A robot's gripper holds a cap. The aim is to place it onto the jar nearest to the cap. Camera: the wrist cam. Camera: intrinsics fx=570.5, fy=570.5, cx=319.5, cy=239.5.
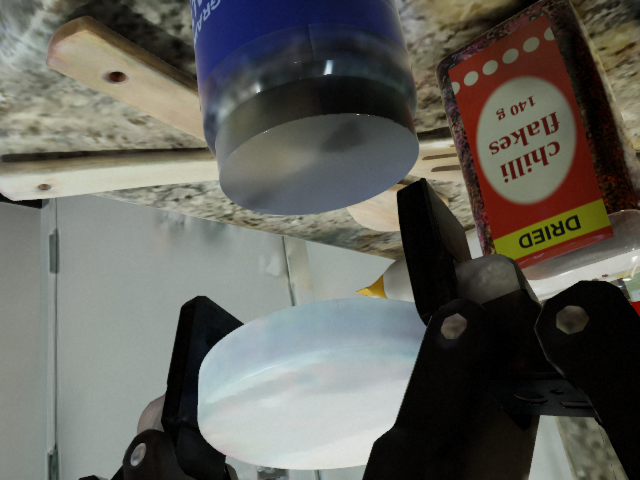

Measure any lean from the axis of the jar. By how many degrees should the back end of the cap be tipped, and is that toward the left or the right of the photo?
3°, toward the right.
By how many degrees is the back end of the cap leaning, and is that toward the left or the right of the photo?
3°, toward the left.
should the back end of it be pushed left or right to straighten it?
right
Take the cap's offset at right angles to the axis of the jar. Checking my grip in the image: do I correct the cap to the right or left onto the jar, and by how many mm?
Right, 4.5 mm
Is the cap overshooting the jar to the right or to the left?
left
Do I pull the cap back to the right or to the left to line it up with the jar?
right
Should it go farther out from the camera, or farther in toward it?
Farther out from the camera, 8.5 mm.
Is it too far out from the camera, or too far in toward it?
Too far in toward the camera, 8.5 mm.
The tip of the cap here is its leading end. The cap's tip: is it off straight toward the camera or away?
Away, by 19°.
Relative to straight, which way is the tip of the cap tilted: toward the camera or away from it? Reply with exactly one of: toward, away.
away
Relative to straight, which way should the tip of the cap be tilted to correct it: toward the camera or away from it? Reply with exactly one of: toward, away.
toward
